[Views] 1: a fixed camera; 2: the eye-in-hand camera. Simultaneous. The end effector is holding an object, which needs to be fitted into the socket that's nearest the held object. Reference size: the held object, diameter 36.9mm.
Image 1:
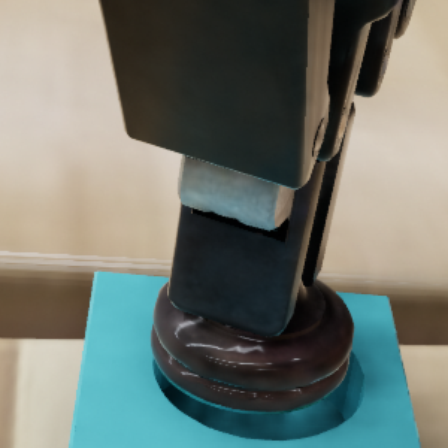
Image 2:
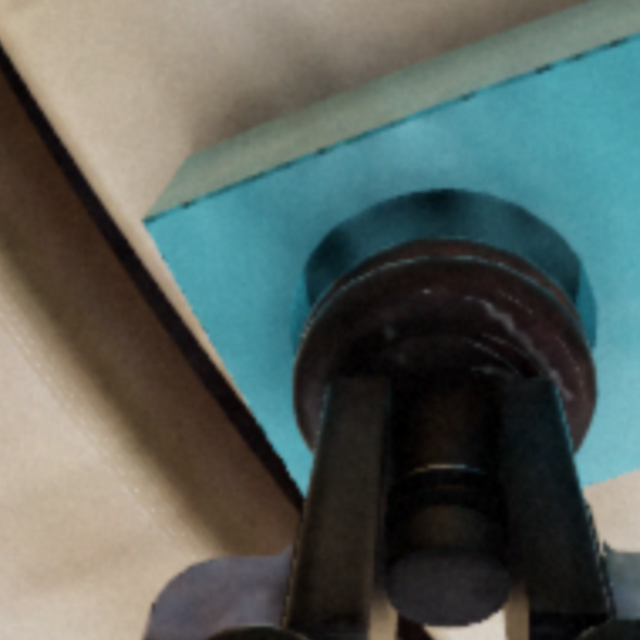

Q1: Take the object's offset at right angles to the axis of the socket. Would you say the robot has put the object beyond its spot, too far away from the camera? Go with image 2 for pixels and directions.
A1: Yes
